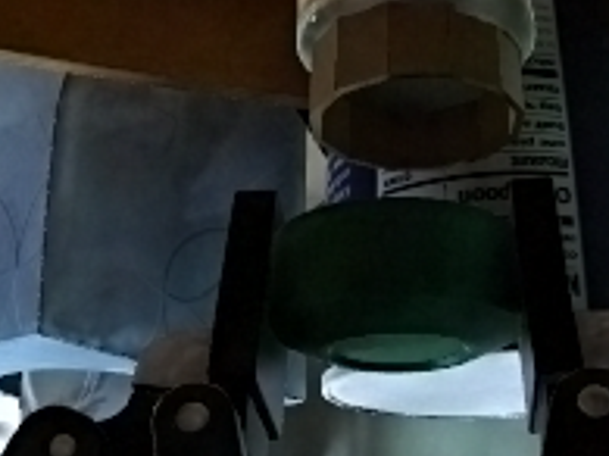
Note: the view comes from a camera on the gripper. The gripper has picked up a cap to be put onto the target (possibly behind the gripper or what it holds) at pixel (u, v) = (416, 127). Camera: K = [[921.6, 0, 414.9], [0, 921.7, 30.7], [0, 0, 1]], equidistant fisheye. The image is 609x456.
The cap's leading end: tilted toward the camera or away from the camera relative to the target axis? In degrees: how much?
Away, 1°

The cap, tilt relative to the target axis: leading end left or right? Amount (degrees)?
0°

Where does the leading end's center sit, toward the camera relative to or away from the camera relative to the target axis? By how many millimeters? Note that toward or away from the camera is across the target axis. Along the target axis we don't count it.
Away, 10.2 mm

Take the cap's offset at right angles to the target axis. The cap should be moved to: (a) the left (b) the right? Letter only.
b

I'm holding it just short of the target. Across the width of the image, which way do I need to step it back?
To the right.
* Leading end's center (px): x=396, y=246
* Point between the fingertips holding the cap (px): x=397, y=214
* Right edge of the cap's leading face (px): x=520, y=242
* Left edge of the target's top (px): x=307, y=129
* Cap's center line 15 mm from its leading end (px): x=398, y=333
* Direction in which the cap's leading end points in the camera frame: [-0.02, -0.82, 0.57]
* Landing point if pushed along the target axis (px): x=394, y=154
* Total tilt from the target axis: 1°
